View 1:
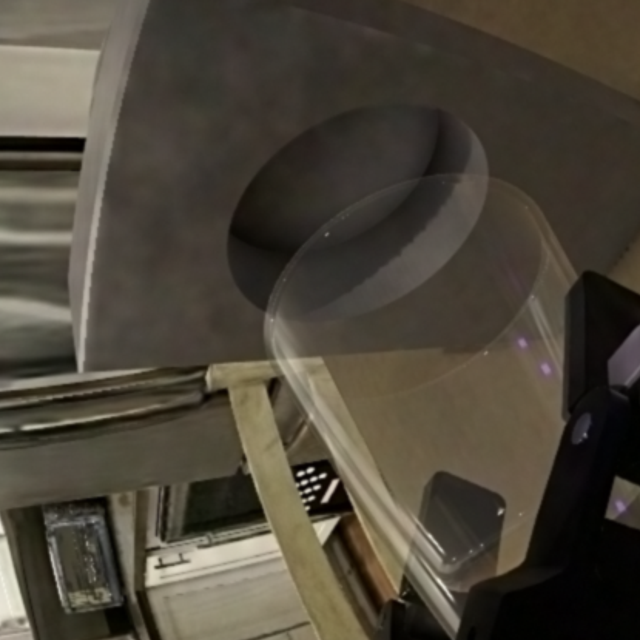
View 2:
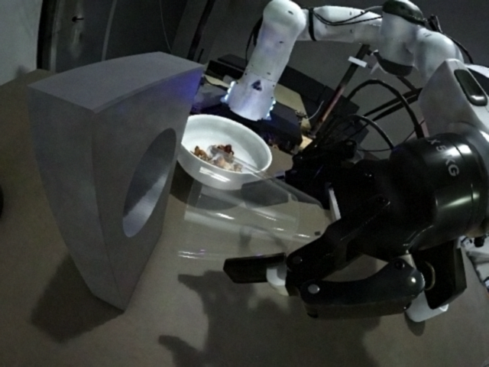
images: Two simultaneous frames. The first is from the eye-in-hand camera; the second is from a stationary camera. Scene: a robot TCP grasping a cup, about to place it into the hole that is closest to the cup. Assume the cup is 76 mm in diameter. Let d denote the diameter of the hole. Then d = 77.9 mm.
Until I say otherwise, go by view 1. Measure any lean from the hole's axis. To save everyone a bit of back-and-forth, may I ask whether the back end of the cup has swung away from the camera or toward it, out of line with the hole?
Toward

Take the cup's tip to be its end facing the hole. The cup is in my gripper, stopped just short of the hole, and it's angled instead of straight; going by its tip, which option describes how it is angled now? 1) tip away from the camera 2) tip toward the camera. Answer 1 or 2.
1
